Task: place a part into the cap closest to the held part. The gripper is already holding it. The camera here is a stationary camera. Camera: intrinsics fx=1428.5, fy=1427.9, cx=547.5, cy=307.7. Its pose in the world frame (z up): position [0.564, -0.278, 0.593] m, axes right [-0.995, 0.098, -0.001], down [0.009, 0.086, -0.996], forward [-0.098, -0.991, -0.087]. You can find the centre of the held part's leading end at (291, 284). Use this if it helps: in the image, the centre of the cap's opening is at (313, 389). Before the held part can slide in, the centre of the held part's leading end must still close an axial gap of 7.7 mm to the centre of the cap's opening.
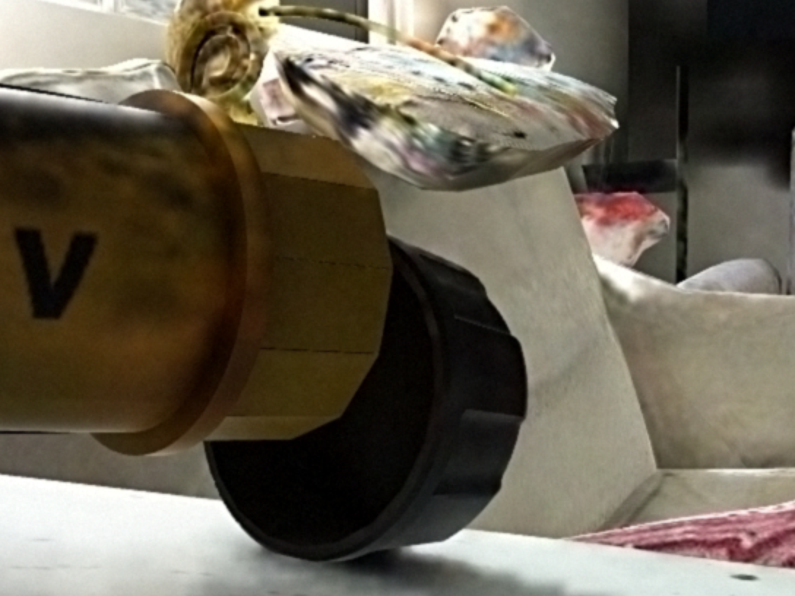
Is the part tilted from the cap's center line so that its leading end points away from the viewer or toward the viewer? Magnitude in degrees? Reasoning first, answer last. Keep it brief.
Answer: Leading end at (291, 284)
30 mm back along its center line: (111, 269)
If it were straight, that would be at (130, 250)
The difference has a component of 17.4 px away from the viewer
At about 4.77 px/mm, that's 17.4 / 4.77 = 3.6 mm
Its tail end leans asin(3.6 / 30) = 7° that way, so its leading end points toward the viewer
=> 7 degrees toward
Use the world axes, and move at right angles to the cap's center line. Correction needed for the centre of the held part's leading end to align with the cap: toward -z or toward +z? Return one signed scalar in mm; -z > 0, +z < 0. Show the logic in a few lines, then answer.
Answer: Move toward the bottom of the picture ≈ 15.1 mm, along [0.18, 0.12, -0.98]
Move away from the viewer ≈ -0.9 mm, along [0.74, -0.67, 0.06]
z: 15.1 × -0.98 + -0.9 × 0.06 = -14.9 mm
=> 14.9
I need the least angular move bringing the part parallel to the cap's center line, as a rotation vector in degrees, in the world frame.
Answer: [3, -5, 7]
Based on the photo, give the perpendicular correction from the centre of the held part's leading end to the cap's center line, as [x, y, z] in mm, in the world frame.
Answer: [2.0, 2.4, -14.8]
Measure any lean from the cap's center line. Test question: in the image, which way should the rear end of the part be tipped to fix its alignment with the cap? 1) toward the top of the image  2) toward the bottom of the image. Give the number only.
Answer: 1
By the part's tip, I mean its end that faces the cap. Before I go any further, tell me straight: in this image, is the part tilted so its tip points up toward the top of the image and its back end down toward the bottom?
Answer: Yes
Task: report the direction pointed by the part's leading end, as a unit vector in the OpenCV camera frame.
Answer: [0.67, 0.06, 0.74]
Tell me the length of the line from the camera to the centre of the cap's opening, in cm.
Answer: 22.3 cm
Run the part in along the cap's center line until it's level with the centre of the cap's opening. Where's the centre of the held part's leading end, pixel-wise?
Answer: (326, 292)
